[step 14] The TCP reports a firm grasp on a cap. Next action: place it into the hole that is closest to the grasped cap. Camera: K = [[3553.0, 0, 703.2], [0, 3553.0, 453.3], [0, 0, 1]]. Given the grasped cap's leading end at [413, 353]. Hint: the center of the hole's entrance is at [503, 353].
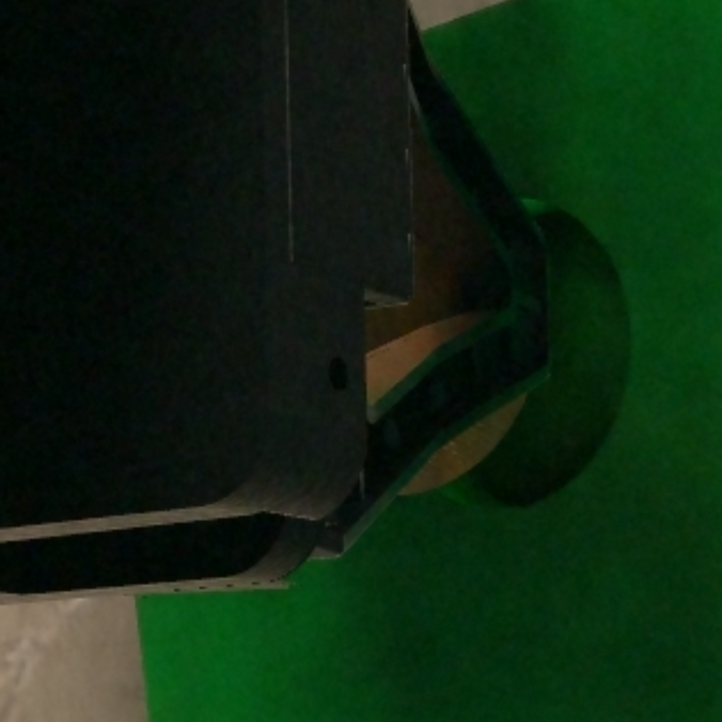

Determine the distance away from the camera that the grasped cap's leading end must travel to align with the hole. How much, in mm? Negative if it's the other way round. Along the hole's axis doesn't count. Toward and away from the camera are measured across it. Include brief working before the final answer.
Leading end at [413, 353], hole at [503, 353]
Gap along the axis ≈ 5.2 mm
Pushed straight in, it lands at [445, 358]
Its miss has a component of 56.4 px away from the camera
Scale that way ≈ 7.58 px/mm
Offset = 56.4 / 7.58 = 7.4 mm
So: -7.4
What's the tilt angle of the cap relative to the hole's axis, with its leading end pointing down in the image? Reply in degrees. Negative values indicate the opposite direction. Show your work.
Leading end at [413, 353]
10 mm back along its center line: [362, 328]
If it were straight, that would be at [351, 343]
The difference has a component of 17.2 px up in the image
At about 9.93 px/mm, that's 17.2 / 9.93 = 1.7 mm
Its back end leans asin(1.7 / 10) = 10° that way, so its leading end points down in the image
So: +10
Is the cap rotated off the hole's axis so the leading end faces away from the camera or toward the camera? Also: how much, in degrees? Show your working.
Leading end at [413, 353]
10 mm back along its center line: [362, 328]
If it were straight, that would be at [351, 343]
The difference has a component of 6.7 px toward the camera
At about 7.62 px/mm, that's 6.7 / 7.62 = 0.9 mm
Its back end leans asin(0.9 / 10) = 5° that way, so its leading end points away from the camera
So: 5° away
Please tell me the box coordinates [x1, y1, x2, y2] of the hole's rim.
[382, 198, 630, 509]
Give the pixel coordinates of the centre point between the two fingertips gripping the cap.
[384, 328]
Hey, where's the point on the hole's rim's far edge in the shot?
[383, 334]
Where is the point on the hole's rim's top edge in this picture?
[527, 198]
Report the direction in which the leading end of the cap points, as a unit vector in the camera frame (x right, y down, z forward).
[0.45, 0.23, 0.86]
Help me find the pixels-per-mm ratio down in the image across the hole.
9.7
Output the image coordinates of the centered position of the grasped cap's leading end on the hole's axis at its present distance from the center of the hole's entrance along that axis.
[471, 348]
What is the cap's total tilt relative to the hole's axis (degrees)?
11
